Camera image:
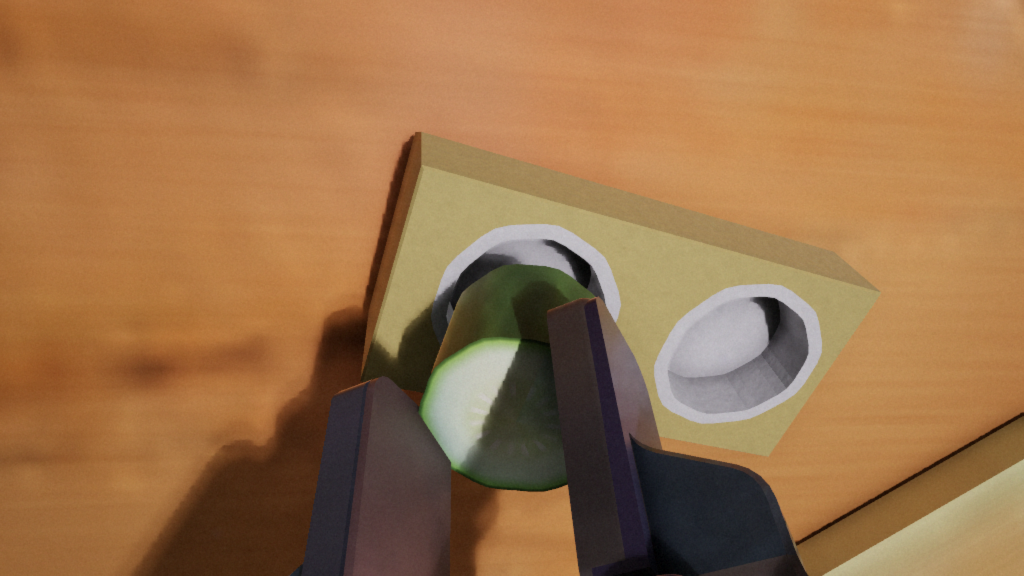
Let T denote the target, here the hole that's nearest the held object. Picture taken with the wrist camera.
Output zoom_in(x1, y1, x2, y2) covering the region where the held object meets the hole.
zoom_in(340, 120, 680, 460)
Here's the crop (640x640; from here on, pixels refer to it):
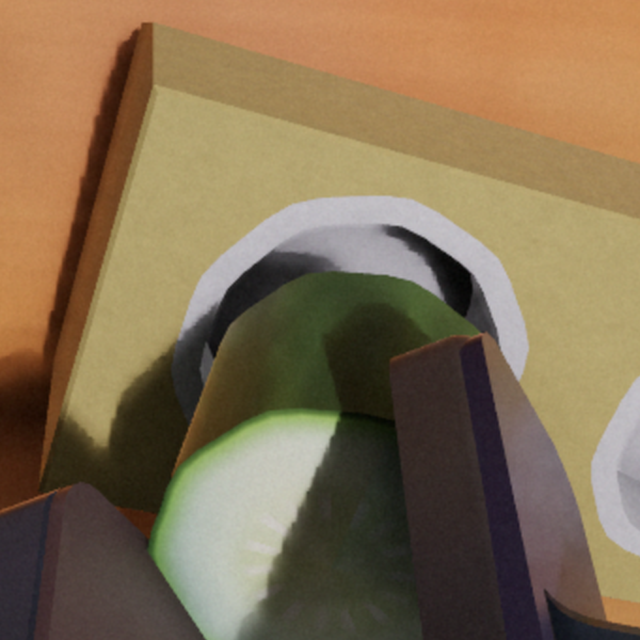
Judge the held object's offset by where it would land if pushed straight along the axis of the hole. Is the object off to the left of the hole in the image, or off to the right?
It's off to the left.
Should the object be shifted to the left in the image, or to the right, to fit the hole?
It should be shifted to the right.
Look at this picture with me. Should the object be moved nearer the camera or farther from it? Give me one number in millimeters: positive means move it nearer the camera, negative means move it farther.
-3 mm
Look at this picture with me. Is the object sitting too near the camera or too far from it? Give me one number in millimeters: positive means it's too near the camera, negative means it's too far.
+3 mm
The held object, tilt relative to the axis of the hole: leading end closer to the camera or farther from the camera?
Farther
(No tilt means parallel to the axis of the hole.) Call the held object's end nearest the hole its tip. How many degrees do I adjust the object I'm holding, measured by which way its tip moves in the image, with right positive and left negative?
-13°
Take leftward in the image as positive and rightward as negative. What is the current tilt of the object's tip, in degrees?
-13°
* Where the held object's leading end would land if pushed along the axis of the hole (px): x=338, y=339
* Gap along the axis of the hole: 14 mm
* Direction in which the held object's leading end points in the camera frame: [0.12, -0.49, 0.87]
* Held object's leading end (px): x=356, y=412
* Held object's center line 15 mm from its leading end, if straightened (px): x=381, y=511
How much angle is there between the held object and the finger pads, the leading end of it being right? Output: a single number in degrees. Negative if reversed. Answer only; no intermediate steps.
2
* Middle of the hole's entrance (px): x=350, y=359
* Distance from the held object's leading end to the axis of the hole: 3 mm
